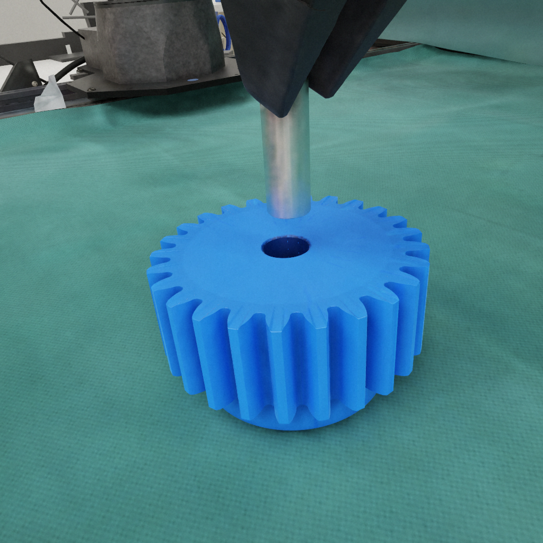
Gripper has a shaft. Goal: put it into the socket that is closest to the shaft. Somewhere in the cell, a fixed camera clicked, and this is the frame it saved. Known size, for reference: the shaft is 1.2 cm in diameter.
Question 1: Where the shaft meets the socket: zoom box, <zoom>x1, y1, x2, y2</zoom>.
<zoom>170, 80, 420, 330</zoom>
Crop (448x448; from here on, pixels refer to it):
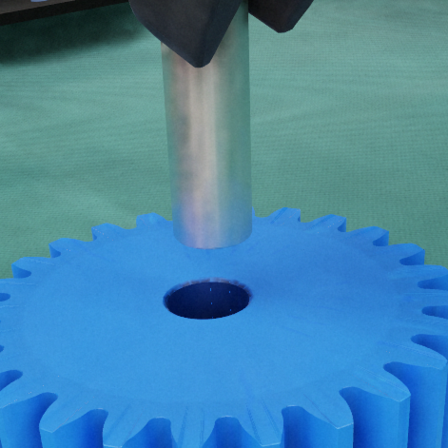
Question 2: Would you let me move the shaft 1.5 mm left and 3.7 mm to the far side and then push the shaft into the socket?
Yes. It's already straight, so go ahead.
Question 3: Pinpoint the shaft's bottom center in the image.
(212, 234)
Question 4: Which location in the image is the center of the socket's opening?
(207, 297)
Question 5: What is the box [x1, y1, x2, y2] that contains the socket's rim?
[166, 279, 249, 317]
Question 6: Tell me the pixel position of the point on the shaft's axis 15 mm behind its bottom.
(208, 138)
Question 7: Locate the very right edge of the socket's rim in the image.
(249, 294)
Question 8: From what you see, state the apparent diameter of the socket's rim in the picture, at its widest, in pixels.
83
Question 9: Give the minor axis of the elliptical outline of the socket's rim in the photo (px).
38
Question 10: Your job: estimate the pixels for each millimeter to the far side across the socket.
2.8
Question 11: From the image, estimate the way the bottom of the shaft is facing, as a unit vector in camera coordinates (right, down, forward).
[0.06, 0.86, 0.52]
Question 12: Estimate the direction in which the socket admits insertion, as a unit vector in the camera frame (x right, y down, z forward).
[0.08, 0.86, 0.50]
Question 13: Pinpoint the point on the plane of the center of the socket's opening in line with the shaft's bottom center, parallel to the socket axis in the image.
(217, 307)
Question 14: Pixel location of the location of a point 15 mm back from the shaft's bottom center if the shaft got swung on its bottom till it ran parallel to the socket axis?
(206, 138)
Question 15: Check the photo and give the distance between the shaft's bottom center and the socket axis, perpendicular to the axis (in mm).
3.9
